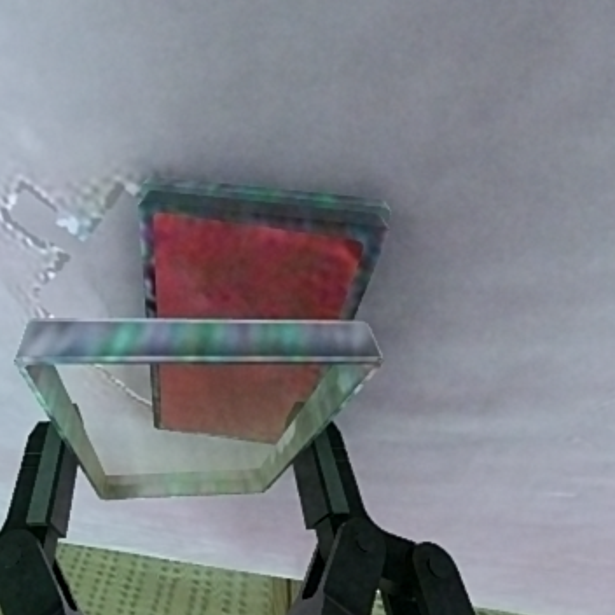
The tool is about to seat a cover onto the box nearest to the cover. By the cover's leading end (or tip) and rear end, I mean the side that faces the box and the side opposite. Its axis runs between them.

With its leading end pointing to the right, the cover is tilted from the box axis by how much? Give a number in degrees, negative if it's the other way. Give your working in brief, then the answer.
Leading end at (190, 426)
10 mm back along its center line: (190, 454)
If it were straight, that would be at (184, 451)
The difference has a component of 6.7 px to the right
At about 2.91 px/mm, that's 6.7 / 2.91 = 2.3 mm
Its rear end leans asin(2.3 / 10) = 13° that way, so its leading end points to the left
Final answer: -13

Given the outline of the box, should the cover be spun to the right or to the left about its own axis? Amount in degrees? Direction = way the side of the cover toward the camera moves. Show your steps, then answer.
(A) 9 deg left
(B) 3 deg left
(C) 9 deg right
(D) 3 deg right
Across its leading end, its midline runs from (77, 427) to (297, 424)
Matched to the box, that would run from (78, 429) to (299, 422)
So it's rolled about 3° to the right
Final answer: B

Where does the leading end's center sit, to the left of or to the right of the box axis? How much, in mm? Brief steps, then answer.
Leading end at (190, 426), box at (237, 357)
Gap along the axis ≈ 28.0 mm
Pushed straight on, it lands at (202, 368)
Its miss has a component of 32.6 px to the left
Scale that way ≈ 2.43 px/mm
Offset = 32.6 / 2.43 = 13.4 mm
Final answer: left, 13.4 mm

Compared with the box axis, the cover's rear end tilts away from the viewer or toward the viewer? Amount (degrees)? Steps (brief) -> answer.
Leading end at (190, 426)
10 mm back along its center line: (190, 454)
If it were straight, that would be at (184, 451)
The difference has a component of 3.0 px away from the viewer
At about 1.53 px/mm, that's 3.0 / 1.53 = 2.0 mm
Its rear end leans asin(2.0 / 10) = 12° that way, so its leading end points toward the viewer
Final answer: away, 12 deg

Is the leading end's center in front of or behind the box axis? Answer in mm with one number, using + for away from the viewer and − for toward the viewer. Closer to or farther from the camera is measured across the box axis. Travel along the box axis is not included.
10.7

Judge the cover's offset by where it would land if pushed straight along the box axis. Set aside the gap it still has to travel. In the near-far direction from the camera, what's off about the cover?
It's too far from the camera.

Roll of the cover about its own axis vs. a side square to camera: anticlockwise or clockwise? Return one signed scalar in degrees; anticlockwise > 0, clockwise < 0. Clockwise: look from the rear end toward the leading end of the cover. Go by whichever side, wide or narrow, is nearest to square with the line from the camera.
-4

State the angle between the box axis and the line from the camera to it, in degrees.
46 deg
